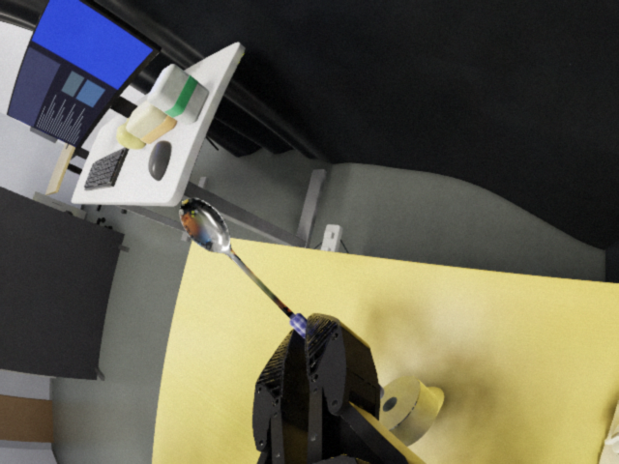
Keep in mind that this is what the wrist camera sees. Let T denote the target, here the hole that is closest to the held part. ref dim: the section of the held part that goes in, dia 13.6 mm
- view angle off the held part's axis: 52°
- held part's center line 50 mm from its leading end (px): (339, 361)
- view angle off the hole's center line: 58°
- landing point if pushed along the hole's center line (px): (386, 402)
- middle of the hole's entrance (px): (389, 404)
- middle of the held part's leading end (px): (380, 396)

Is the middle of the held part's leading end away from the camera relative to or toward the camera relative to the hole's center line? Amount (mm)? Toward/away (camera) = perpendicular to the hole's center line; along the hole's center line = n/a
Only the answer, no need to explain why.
away, 6.0 mm

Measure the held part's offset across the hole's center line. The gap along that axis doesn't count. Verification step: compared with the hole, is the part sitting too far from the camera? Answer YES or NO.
YES

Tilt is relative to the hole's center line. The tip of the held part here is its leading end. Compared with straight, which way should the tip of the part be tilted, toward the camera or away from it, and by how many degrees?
Toward the camera, 8°

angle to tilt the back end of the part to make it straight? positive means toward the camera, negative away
-8°
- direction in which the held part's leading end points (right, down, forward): [0.68, 0.73, 0.09]
